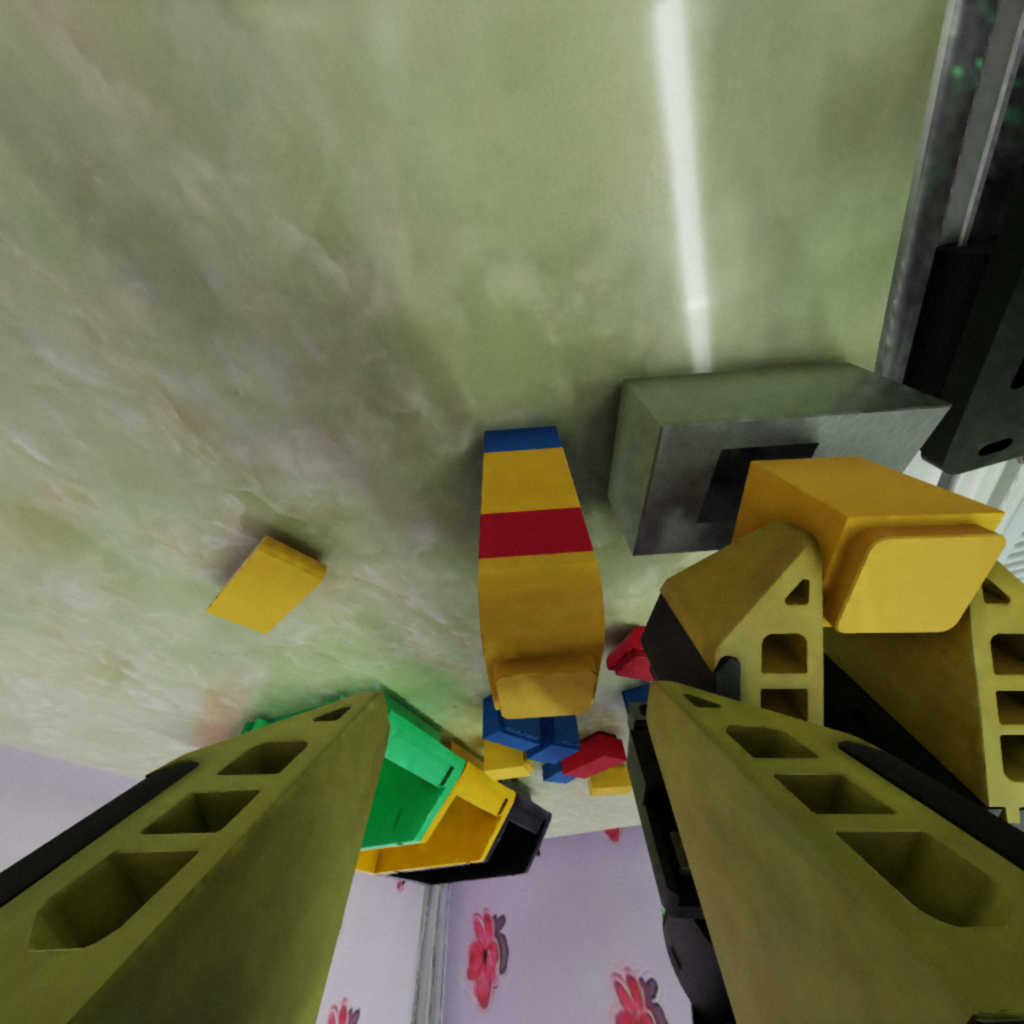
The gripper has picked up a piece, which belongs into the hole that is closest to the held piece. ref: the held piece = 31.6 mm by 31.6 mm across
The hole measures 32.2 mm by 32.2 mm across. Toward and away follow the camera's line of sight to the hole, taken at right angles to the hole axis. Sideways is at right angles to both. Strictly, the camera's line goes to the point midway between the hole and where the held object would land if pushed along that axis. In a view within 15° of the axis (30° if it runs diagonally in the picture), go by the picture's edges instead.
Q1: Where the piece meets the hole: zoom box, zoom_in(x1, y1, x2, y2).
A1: zoom_in(650, 380, 1020, 750)
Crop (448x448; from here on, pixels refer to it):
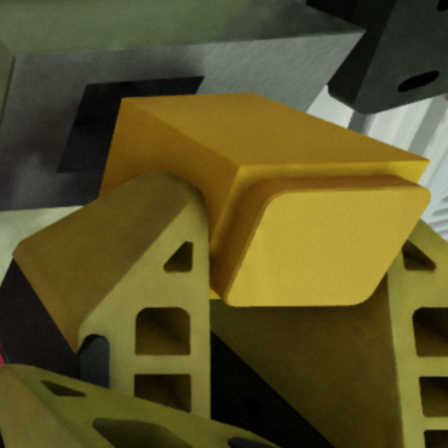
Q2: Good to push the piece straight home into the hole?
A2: No. Tilt the piece's rear end 7 degrees toward the bottom of the picture and 12 degrees to the far side, pivoting on its leading end. Move the piece 0.4 cm toward the bottom of the picture and 0.2 cm to the near side. Then push it straight in.
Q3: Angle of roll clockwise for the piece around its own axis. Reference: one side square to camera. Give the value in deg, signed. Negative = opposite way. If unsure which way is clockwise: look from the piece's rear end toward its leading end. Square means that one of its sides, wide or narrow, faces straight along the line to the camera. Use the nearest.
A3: -34
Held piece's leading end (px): (169, 151)
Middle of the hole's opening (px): (124, 128)
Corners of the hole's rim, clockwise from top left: (86, 84), (205, 75), (157, 166), (55, 173)
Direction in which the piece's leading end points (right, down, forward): [0.05, -0.44, 0.90]
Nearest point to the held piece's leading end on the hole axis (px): (151, 156)
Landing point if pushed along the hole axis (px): (140, 123)
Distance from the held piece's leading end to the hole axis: 0.4 cm
